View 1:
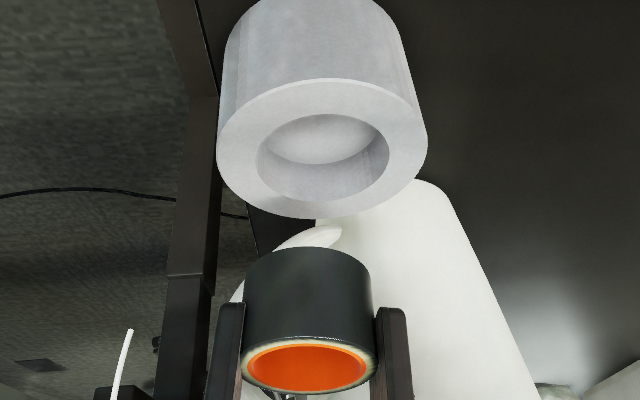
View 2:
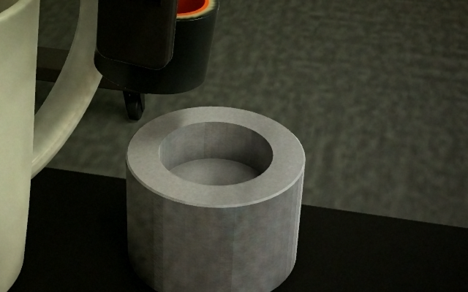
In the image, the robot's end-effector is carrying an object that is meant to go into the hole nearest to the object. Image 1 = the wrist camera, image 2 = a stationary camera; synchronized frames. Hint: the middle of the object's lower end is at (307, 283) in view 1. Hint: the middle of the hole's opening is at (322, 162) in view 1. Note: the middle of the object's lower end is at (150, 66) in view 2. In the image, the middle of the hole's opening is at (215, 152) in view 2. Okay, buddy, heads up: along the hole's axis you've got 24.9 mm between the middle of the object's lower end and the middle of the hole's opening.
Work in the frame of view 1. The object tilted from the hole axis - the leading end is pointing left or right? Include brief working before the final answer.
Leading end at (307, 283)
20 mm back along its center line: (307, 350)
If it were straight, that would be at (311, 353)
The difference has a component of 4.2 px left
At about 3.86 px/mm, that's 4.2 / 3.86 = 1.1 mm
Its tail end leans asin(1.1 / 20) = 3° that way, so its leading end points right
Answer: right

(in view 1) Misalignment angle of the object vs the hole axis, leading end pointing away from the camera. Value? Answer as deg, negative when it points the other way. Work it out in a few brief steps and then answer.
Leading end at (307, 283)
20 mm back along its center line: (307, 350)
If it were straight, that would be at (311, 353)
The difference has a component of 3.0 px towards the camera
At about 1.2 px/mm, that's 3.0 / 1.2 = 2.5 mm
Its tail end leans asin(2.5 / 20) = 7° that way, so its leading end points away from the camera
Answer: +7

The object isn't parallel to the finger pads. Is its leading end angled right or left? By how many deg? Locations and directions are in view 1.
0°

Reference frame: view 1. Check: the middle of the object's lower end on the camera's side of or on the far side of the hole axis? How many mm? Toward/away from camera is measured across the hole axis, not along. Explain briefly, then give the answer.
View 1: leading end at (307, 283), hole at (322, 162)
View 2: leading end at (150, 66), hole at (215, 152)
Let g be the gap along the axis, d the offset away from view 1's camera, and s the offset to the right in view 1
s ≈ -6.5 mm
In view 1 it looks 33.8 mm out along the axis: 0.77 g + 0.64 d + 0.02 s = 33.8
In view 2 it looks -21.7 mm across the axis (right is positive): -0.99 d - 0.16 s = -21.7
Solving: g = 25.0 mm, d = 23.0 mm
Answer: 23.0 mm to the far side
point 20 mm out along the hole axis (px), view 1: (328, 223)
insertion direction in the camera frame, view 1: [-0.07, -0.81, 0.58]
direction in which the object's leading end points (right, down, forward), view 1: [-0.01, -0.74, 0.67]
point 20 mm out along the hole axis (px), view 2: (217, 99)
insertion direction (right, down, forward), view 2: [-0.04, 0.83, 0.55]
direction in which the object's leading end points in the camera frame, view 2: [-0.17, 0.84, 0.52]
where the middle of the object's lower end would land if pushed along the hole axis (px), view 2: (150, 132)
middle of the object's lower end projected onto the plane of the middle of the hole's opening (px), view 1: (304, 211)

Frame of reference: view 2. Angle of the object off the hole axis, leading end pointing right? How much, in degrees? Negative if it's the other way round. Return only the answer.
-8

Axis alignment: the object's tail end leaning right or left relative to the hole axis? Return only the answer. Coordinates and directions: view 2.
right

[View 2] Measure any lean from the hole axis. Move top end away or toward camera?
toward

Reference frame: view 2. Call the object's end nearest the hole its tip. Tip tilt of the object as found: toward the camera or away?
As found, the tip is tilted 2° toward the camera.
